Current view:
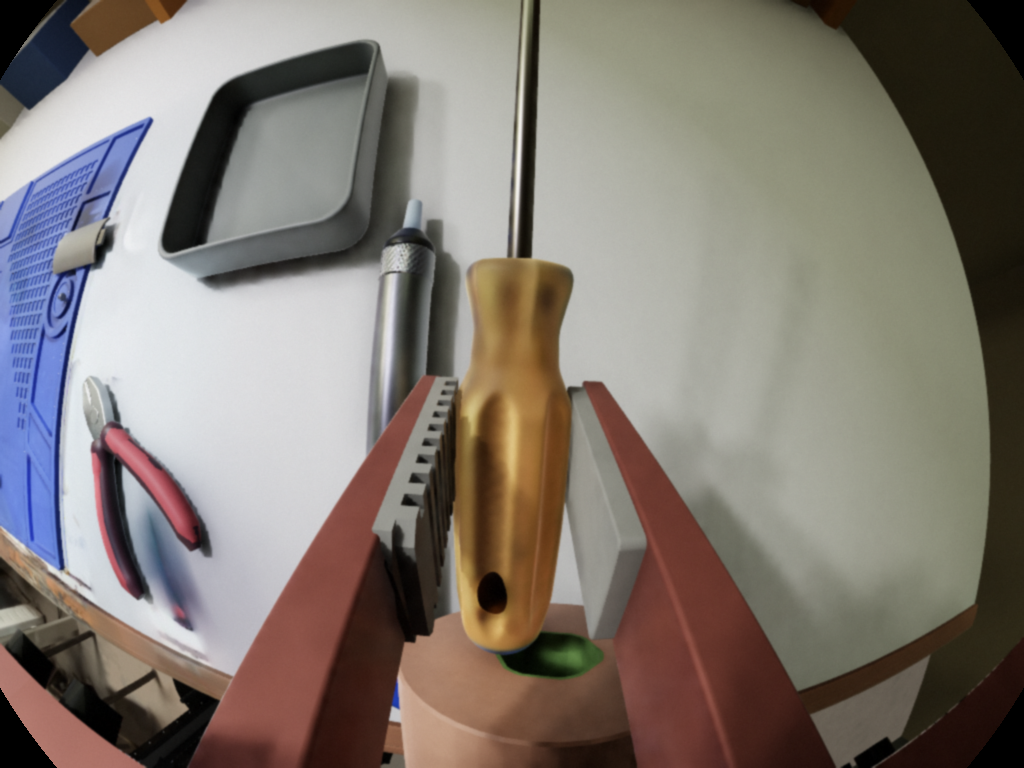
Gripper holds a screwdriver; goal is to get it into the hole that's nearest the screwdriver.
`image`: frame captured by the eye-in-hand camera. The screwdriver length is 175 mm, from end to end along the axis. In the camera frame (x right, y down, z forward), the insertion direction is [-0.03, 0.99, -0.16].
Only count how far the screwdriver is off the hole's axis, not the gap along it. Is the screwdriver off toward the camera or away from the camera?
away from the camera

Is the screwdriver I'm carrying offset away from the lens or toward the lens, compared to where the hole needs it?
It's offset away from the lens.

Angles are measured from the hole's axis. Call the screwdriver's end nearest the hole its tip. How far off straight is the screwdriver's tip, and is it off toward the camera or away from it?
17°, away from the camera

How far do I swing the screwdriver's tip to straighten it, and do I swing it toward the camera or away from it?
17°, toward the camera

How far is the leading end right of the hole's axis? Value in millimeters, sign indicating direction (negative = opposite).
-10.3

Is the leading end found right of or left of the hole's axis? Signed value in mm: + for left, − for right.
10.3

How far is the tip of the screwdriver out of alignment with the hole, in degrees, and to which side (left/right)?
2 degrees, left

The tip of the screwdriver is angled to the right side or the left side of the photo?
It is angled to the left side.

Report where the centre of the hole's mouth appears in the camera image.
(548, 652)

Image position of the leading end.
(501, 638)

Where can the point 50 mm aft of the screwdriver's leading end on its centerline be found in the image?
(512, 420)

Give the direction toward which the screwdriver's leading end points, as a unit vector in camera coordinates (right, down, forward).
[-0.05, 0.99, 0.13]

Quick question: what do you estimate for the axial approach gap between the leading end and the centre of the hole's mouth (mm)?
2.0 mm

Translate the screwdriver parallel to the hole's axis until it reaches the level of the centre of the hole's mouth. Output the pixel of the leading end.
(501, 645)

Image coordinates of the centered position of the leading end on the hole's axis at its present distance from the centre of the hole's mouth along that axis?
(548, 645)

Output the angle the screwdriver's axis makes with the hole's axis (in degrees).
17°

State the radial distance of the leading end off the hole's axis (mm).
10.6 mm
